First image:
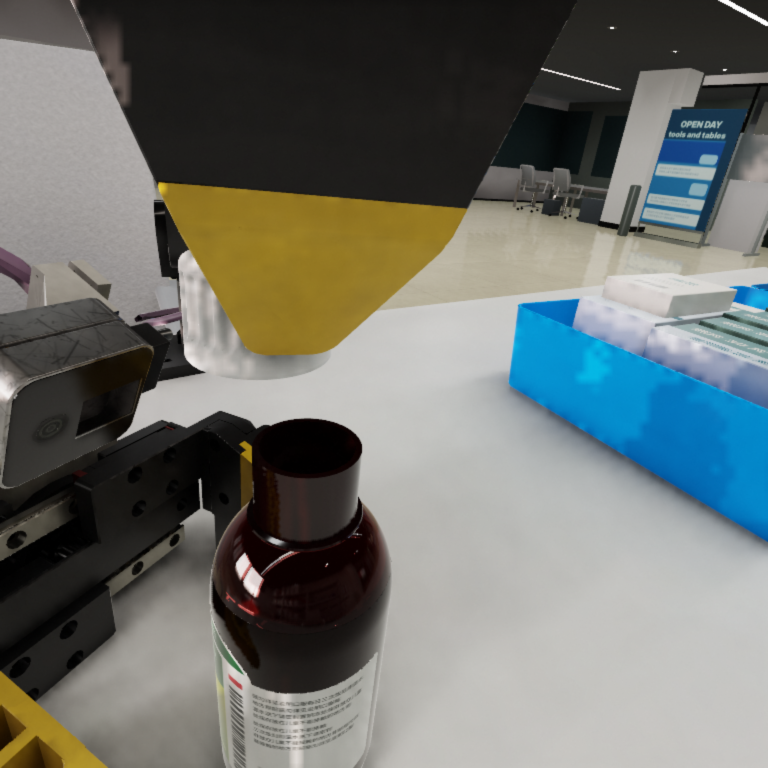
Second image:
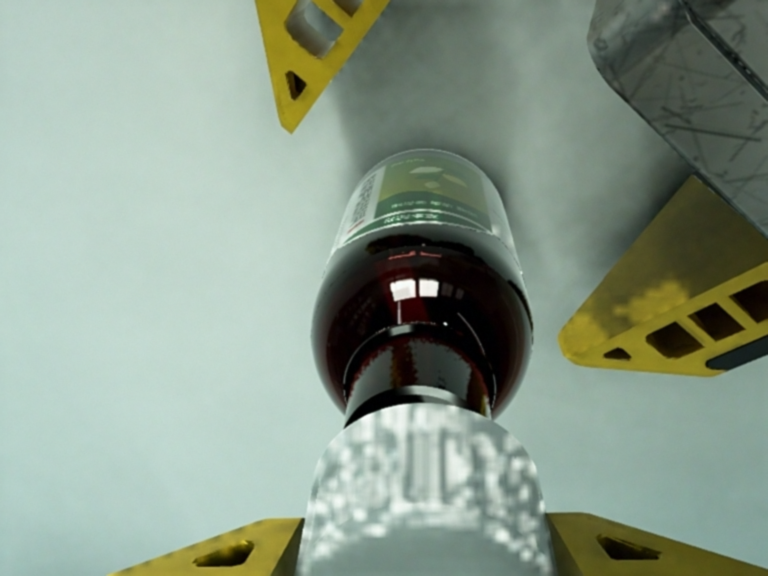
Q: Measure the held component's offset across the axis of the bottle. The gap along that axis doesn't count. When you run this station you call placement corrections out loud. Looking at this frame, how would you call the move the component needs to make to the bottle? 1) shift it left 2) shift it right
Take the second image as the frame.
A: 1

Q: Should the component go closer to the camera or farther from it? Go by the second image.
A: Farther

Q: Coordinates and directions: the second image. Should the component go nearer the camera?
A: No

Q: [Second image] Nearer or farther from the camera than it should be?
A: nearer
